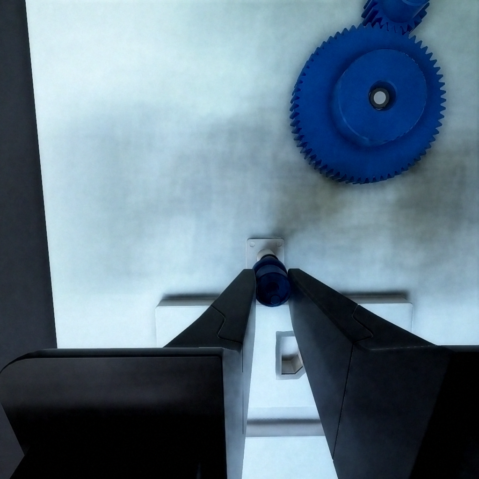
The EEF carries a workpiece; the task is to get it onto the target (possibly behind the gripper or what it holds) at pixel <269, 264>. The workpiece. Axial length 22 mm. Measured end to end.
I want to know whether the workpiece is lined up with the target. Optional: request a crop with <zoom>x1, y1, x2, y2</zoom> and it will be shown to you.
<zoom>240, 220, 340, 320</zoom>
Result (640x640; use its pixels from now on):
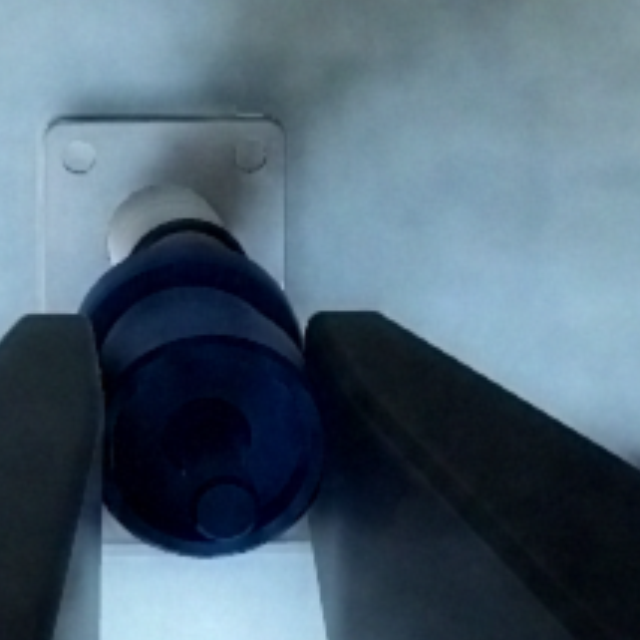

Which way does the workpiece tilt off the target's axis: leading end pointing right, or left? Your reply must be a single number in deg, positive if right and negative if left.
1

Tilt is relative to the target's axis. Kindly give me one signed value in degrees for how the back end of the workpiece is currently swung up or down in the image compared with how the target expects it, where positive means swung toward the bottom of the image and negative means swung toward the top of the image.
+8°

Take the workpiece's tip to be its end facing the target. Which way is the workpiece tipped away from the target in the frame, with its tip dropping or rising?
rising

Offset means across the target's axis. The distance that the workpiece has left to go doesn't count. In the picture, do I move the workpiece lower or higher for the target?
Move it higher in the picture.

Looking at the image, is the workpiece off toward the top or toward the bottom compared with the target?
It's off toward the bottom of the image.

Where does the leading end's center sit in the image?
[183, 349]

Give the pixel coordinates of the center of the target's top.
[188, 283]

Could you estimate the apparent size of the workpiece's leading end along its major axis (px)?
233 px

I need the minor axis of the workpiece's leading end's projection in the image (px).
215 px

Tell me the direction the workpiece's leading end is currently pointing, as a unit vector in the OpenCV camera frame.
[0.00, -0.26, 0.97]

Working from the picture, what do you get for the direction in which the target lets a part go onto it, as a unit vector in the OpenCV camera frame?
[-0.01, -0.12, 0.99]

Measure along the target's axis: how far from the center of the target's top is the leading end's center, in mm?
Hard to tell from nearly end-on: about 0 to 10 mm. A side view would help.

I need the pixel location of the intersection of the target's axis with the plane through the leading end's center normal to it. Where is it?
[191, 290]

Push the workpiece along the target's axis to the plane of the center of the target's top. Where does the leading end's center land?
[180, 342]
